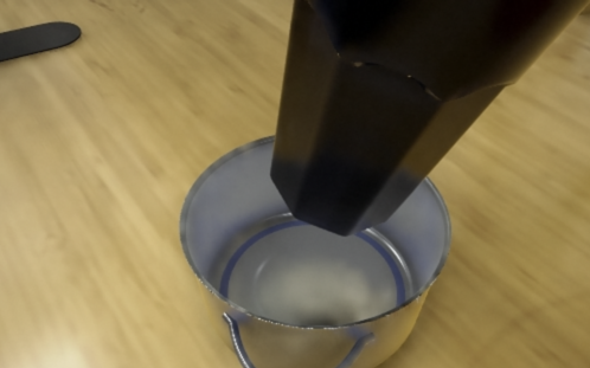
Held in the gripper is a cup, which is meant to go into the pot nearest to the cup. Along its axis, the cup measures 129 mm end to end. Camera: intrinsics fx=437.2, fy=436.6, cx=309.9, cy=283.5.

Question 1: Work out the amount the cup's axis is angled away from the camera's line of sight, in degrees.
42°
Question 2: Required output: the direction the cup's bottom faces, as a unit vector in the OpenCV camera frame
[-0.24, 0.42, 0.88]
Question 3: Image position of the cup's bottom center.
(334, 181)
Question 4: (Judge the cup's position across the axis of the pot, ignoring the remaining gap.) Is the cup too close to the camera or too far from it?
Too far
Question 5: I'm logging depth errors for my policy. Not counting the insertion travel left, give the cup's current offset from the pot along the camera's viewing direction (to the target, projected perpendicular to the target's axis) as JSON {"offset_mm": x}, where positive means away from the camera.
{"offset_mm": 7.8}
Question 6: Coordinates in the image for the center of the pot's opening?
(315, 212)
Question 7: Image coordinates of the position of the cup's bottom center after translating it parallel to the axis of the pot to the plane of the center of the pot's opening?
(333, 200)
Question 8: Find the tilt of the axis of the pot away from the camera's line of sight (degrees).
45°
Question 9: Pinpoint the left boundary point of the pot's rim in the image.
(186, 204)
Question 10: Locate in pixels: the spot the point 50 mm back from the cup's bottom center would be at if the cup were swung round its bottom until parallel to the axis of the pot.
(344, 63)
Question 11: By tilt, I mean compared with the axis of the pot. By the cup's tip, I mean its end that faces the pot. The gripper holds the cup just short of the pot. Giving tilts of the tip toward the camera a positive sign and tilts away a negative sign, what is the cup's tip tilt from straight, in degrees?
-9°
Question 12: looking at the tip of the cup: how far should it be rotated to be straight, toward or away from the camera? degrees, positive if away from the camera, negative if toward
-9°
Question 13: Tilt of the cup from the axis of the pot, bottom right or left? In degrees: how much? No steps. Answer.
left, 13°
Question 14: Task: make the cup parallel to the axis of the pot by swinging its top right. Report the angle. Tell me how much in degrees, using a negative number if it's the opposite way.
-13
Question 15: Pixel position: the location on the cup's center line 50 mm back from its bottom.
(379, 84)
